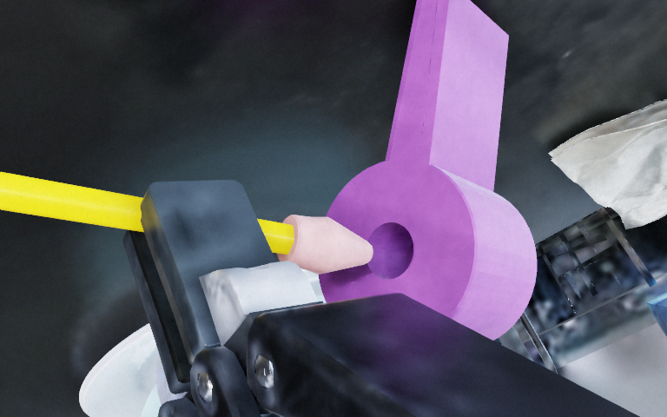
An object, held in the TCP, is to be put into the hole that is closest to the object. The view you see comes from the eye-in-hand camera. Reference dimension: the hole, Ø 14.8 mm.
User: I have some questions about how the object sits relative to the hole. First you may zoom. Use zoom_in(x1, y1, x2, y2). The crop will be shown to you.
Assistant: zoom_in(200, 150, 460, 410)
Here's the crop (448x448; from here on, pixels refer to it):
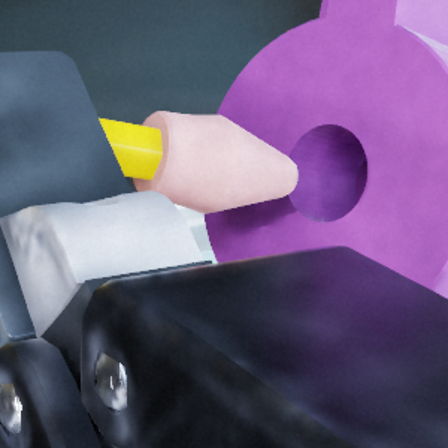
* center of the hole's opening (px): x=325, y=173
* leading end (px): x=288, y=177
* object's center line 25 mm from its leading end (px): x=131, y=150
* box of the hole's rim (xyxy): [285, 124, 367, 222]
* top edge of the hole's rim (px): x=335, y=124
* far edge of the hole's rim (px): x=286, y=164
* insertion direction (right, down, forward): [0.62, 0.17, 0.77]
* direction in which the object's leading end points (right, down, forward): [0.86, 0.17, 0.48]
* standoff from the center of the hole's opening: 9.9 mm
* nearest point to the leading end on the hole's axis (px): x=287, y=164
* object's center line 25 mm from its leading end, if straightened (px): x=173, y=153
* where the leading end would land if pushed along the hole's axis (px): x=326, y=185
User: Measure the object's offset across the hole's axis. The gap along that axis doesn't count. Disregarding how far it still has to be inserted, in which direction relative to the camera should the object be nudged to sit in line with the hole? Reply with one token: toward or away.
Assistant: away
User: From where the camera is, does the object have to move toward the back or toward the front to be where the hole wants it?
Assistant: back
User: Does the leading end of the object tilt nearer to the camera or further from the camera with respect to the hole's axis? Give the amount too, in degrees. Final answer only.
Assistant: nearer, 21 deg
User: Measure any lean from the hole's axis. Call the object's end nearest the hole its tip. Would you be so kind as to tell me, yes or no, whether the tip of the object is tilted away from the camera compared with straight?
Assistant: No
